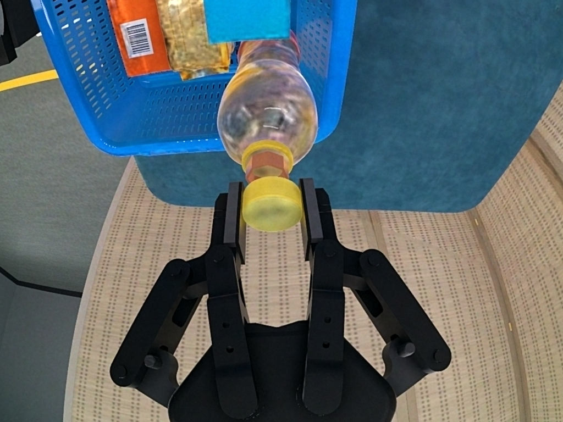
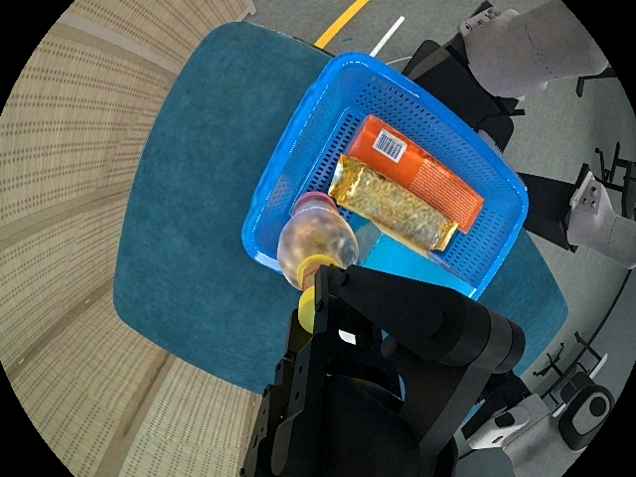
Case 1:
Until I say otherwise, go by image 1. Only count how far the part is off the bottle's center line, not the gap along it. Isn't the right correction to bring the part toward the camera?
No
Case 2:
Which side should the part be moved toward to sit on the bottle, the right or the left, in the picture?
left
